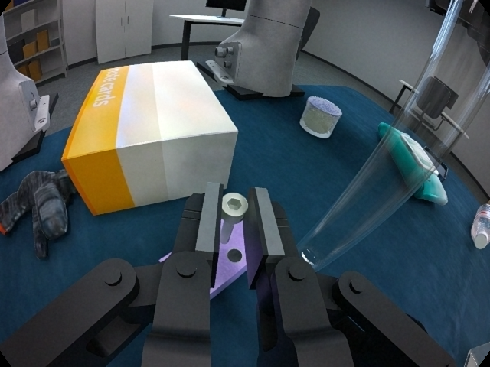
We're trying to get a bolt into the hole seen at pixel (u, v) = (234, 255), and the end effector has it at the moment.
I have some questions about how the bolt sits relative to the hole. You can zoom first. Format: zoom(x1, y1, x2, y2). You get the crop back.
zoom(190, 200, 290, 300)
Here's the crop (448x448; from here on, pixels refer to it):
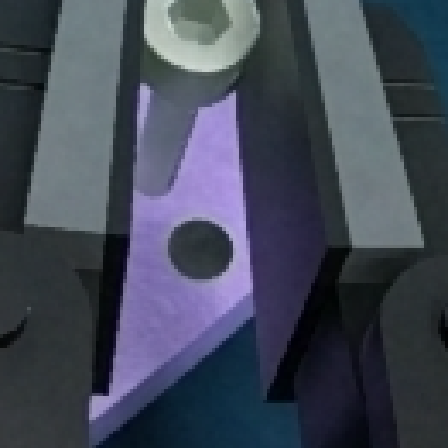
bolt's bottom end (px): (153,179)
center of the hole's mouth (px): (200,249)
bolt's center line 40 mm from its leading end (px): (196,25)
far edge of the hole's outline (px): (209,220)
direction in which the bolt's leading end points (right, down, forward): [-0.19, 0.60, 0.78]
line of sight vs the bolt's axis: 22°
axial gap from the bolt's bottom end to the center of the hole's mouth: 14.0 mm
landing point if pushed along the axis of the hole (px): (142,219)
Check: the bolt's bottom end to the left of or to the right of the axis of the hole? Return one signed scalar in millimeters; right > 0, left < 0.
-9.2
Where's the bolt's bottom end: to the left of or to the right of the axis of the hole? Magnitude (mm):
left, 9.2 mm
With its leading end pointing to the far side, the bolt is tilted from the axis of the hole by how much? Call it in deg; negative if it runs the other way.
+4
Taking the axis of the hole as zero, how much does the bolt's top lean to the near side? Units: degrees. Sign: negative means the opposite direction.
+4
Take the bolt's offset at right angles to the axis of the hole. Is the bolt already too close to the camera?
No
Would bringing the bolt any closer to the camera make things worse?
No
